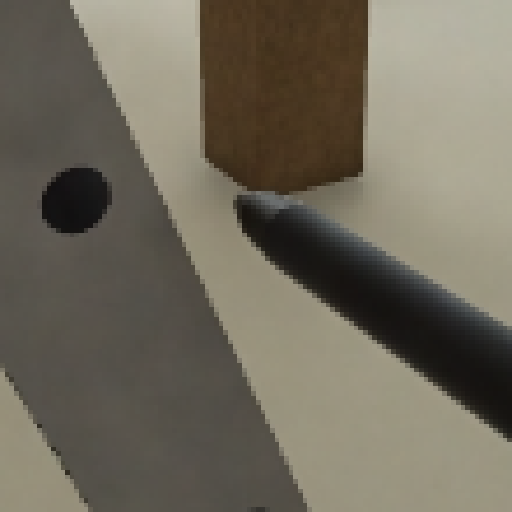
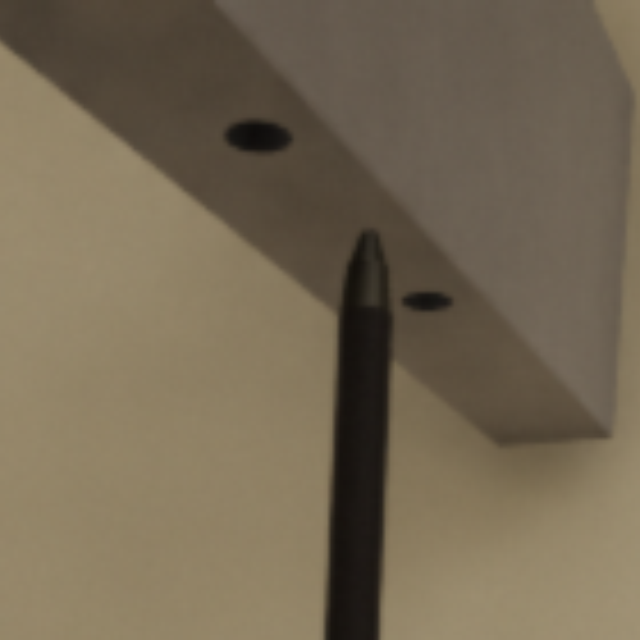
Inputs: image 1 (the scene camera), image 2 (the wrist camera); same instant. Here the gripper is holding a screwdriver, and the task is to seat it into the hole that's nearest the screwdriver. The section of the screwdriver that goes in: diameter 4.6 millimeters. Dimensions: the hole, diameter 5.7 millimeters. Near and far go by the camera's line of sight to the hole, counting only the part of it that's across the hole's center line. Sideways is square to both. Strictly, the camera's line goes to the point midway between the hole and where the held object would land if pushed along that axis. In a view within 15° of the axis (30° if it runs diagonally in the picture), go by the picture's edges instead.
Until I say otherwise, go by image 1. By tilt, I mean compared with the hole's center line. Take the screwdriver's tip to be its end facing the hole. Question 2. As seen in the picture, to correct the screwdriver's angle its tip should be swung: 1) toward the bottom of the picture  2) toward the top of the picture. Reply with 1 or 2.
2
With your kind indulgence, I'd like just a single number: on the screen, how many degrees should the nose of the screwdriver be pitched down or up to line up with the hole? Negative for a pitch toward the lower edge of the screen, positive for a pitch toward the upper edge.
+3°
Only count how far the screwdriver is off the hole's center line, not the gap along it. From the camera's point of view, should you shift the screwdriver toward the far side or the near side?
The near side
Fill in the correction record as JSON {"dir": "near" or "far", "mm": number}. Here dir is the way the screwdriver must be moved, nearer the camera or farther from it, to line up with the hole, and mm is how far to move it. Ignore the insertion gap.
{"dir": "near", "mm": 5}
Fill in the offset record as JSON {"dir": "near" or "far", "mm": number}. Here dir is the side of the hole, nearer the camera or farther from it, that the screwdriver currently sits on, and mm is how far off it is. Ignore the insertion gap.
{"dir": "far", "mm": 5}
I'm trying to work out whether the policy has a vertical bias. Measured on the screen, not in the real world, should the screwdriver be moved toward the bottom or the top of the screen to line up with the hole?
Bottom
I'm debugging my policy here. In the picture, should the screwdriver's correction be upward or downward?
Downward
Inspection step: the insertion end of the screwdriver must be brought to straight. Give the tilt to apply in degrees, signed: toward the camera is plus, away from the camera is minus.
3°
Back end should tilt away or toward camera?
away
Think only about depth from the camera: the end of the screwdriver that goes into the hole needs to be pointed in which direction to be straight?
Toward the camera
